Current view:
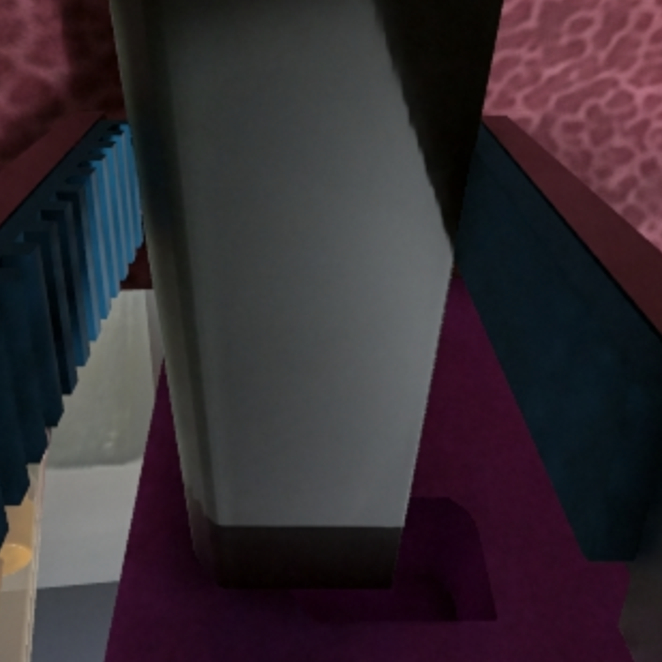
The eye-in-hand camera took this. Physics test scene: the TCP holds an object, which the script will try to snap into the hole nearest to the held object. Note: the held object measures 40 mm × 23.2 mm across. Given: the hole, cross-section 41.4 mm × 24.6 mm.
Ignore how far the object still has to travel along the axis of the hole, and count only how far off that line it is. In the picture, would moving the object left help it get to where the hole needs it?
No
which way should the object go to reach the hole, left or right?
right
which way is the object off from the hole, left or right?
left
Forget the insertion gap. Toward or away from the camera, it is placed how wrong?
Too far away from the camera
